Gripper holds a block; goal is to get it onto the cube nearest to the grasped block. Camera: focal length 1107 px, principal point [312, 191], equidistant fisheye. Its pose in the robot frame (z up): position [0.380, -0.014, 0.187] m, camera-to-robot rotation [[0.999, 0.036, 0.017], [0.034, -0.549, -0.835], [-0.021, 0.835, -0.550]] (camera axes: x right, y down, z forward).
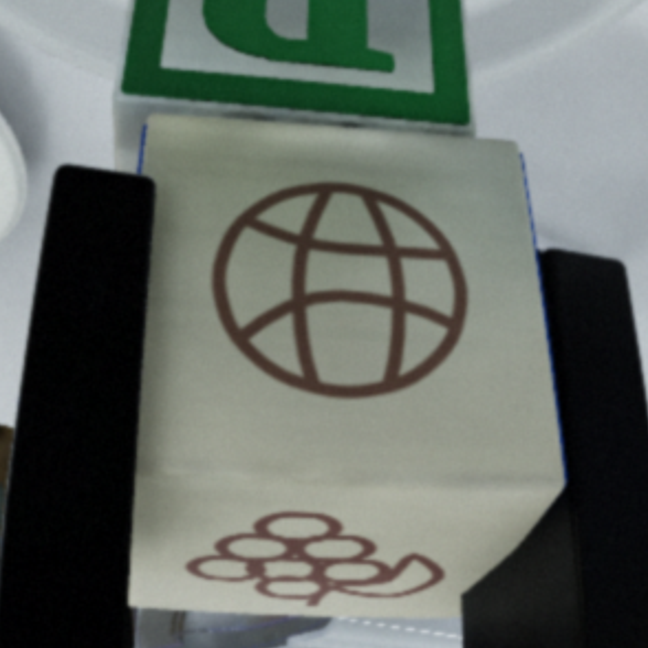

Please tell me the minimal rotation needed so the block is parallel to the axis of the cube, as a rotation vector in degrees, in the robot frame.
[5, -1, 0]
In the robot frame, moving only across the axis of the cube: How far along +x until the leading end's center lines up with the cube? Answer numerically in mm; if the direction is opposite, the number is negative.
-3.3
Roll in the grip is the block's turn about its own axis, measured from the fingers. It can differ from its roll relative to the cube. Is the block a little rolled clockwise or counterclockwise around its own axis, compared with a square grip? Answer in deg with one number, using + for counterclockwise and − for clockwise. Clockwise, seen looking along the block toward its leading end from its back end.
8
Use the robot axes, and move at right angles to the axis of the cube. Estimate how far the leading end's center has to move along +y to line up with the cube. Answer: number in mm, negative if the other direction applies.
-1.8
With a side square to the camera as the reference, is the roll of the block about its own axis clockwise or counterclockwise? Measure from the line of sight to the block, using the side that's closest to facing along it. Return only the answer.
clockwise
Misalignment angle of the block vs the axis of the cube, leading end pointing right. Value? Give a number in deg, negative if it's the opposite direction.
-1
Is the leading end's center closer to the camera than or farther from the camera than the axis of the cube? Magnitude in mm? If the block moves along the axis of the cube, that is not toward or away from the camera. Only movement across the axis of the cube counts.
closer, 1.8 mm
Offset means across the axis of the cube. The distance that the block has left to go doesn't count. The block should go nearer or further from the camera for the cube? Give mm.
Further, 1.8 mm.
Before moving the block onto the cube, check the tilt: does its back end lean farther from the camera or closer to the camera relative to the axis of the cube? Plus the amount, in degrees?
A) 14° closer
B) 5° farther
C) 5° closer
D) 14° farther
C
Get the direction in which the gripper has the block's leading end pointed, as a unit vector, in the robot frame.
[-0.02, -0.09, -1.00]
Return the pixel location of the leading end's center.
[315, 235]
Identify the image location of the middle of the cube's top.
[278, 213]
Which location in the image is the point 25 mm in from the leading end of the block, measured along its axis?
[315, 505]
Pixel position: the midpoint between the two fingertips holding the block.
[324, 273]
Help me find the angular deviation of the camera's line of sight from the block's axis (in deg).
54°
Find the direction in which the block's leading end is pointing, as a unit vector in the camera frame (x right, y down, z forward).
[0.00, -0.78, 0.62]
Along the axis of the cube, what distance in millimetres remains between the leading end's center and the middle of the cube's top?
3.3 mm
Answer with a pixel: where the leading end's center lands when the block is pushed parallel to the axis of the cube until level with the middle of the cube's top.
[316, 203]
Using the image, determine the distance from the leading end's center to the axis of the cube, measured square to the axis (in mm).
3.7 mm
